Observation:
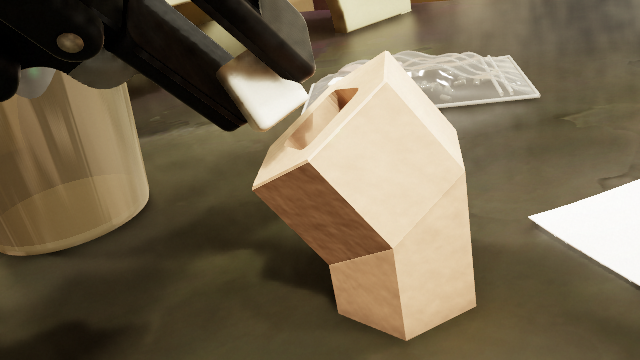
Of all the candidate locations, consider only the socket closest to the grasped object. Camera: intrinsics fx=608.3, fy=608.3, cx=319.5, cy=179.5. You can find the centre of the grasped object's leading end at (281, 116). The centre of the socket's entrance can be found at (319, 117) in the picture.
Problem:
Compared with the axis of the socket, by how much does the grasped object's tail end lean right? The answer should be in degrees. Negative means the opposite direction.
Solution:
9
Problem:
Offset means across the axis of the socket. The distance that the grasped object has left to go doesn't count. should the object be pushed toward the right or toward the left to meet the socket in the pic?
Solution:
toward the right
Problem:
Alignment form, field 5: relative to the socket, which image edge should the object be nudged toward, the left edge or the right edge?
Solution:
Right edge
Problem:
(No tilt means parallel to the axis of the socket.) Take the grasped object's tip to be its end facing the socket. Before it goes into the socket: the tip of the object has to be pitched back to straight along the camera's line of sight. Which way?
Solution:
Away from the lens
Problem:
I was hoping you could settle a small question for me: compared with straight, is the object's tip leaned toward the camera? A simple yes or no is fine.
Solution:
Yes
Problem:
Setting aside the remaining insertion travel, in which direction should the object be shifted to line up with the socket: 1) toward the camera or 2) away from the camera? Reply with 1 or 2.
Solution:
1
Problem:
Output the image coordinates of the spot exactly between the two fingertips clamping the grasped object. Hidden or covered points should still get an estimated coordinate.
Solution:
(268, 76)
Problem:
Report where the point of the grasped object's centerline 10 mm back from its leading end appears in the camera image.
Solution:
(257, 81)
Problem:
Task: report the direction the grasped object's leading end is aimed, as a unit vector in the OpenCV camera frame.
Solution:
[0.56, 0.80, 0.21]
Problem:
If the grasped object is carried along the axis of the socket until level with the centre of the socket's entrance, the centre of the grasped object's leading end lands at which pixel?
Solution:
(299, 134)
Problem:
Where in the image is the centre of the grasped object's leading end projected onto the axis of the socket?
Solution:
(302, 99)
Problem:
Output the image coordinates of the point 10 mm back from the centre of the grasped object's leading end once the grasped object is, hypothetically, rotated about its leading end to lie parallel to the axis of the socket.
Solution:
(252, 85)
